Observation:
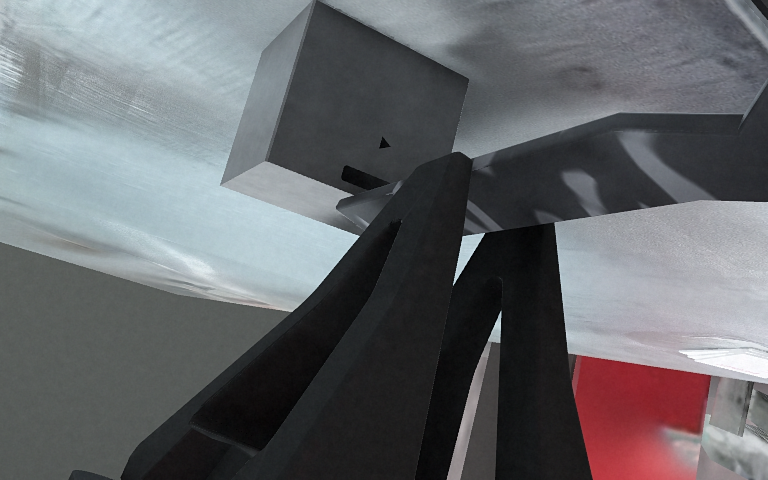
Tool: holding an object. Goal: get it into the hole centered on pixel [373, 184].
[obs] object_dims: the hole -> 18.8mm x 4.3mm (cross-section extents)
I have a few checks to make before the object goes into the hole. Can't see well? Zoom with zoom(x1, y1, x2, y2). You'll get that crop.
zoom(280, 110, 550, 380)
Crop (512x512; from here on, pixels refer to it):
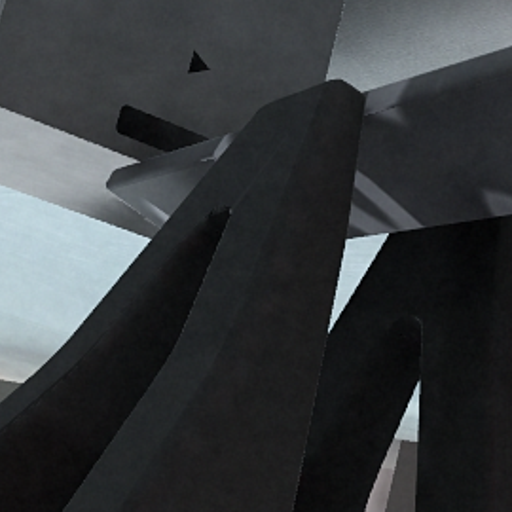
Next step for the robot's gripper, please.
Turn the object 16° anticlockwise, as seen from its back end. Shift the object 9.4 mm toward the top of the picture and 8.0 mm further from the camera. Then push it straight in.
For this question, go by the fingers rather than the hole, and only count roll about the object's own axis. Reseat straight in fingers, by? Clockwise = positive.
-6°
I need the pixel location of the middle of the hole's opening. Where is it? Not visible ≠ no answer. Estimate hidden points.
(177, 140)
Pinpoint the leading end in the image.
(161, 215)
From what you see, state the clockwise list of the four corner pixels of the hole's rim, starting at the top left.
(122, 102), (236, 149), (229, 177), (114, 131)
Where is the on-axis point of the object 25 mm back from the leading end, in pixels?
(255, 194)
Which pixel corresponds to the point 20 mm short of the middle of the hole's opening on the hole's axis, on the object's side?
(248, 119)
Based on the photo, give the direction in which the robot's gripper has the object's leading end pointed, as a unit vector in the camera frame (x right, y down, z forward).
[-0.46, 0.08, 0.88]
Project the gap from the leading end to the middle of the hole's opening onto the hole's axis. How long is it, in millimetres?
5.5 mm
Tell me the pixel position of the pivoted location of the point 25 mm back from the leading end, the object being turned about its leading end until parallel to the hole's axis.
(256, 196)
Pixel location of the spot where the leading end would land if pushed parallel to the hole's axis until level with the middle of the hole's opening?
(144, 219)
